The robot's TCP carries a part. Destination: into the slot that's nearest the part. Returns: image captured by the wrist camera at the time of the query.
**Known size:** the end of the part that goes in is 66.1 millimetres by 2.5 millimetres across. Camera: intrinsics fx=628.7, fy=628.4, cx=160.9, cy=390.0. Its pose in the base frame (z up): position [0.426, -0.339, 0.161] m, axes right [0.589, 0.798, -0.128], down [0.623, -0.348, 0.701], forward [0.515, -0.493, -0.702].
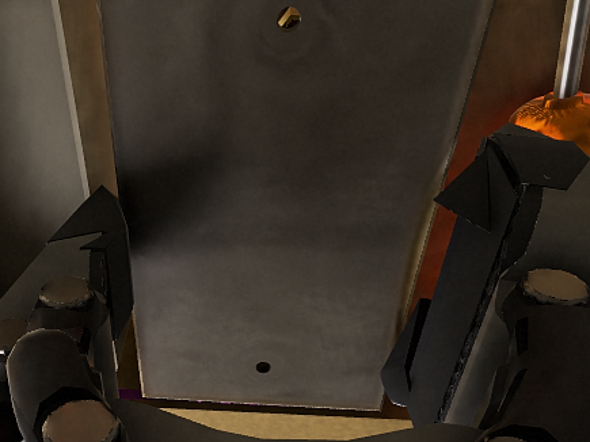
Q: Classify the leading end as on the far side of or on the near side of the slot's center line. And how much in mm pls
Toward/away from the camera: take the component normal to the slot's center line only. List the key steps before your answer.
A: Leading end at (258, 402), slot at (232, 398)
Gap along the axis ≈ 1.1 mm
Pushed straight in, it lands at (258, 405)
Its miss has a component of 5.6 px to the near side
Scale that way ≈ 2.53 px/mm
Offset = 5.6 / 2.53 = 2.2 mm
So: near side, 2.2 mm

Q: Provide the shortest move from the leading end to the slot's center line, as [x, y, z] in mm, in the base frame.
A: [-4.1, -6.4, -2.2]

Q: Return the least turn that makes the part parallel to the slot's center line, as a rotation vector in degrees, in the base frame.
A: [0, -1, 1]

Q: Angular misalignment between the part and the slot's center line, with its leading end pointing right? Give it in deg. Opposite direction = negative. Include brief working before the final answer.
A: Leading end at (258, 402)
50 mm back along its center line: (272, 247)
If it were straight, that would be at (269, 246)
The difference has a component of 3.2 px right
At about 4.54 px/mm, that's 3.2 / 4.54 = 0.7 mm
Its back end leans asin(0.7 / 50) = 1° that way, so its leading end points left
So: -1

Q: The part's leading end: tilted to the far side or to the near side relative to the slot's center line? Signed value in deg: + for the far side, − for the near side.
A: 1

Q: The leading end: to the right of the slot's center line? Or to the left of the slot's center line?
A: right

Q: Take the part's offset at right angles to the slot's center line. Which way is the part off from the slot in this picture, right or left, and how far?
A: Right, 7.6 mm

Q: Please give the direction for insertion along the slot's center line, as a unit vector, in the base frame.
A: [0.84, -0.54, 0.00]
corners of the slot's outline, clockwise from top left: (117, 389), (353, 399), (354, 409), (114, 397)
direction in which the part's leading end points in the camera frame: [0.05, 0.70, 0.71]
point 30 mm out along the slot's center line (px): (233, 314)
